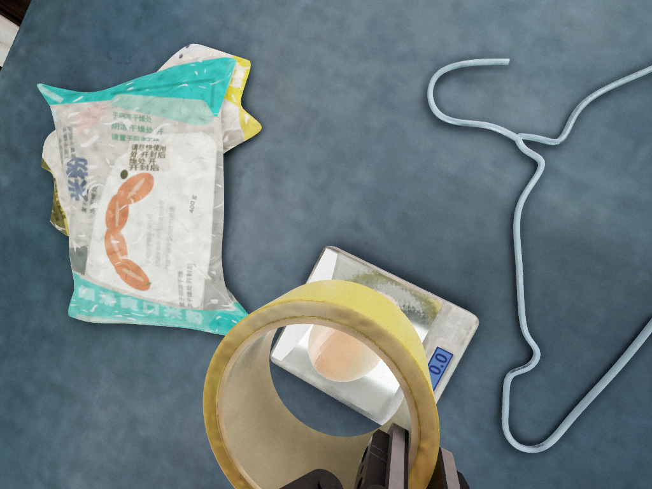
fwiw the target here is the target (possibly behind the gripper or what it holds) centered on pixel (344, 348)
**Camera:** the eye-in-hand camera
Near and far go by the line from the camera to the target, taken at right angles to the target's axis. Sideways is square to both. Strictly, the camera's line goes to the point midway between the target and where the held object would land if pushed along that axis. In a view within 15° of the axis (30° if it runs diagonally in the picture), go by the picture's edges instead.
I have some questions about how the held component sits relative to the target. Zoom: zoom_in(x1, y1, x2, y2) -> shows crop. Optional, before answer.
zoom_in(180, 190, 450, 460)
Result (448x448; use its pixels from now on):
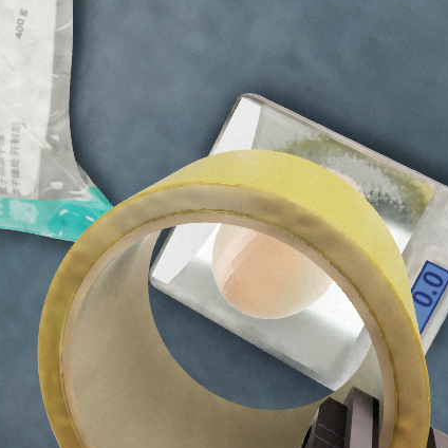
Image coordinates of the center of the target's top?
(272, 263)
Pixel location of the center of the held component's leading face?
(257, 295)
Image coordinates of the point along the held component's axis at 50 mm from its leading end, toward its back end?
(218, 377)
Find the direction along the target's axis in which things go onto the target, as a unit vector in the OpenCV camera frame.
[0.18, 0.04, 0.98]
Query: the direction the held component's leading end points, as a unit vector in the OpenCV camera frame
[0.22, -0.05, 0.97]
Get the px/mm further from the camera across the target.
2.7
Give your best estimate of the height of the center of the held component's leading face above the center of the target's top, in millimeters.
10.5 mm
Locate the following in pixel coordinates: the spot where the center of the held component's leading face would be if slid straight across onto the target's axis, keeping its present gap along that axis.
(269, 271)
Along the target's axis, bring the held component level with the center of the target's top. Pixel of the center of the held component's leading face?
(261, 285)
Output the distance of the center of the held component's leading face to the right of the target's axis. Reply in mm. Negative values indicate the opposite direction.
-0.4
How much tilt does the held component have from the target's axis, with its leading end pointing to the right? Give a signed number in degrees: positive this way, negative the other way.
0
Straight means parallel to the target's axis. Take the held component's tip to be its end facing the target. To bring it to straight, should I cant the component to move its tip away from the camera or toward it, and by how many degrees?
Tip away from the camera, 6°
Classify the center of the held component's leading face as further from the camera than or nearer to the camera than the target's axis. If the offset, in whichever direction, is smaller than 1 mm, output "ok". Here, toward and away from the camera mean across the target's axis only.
further
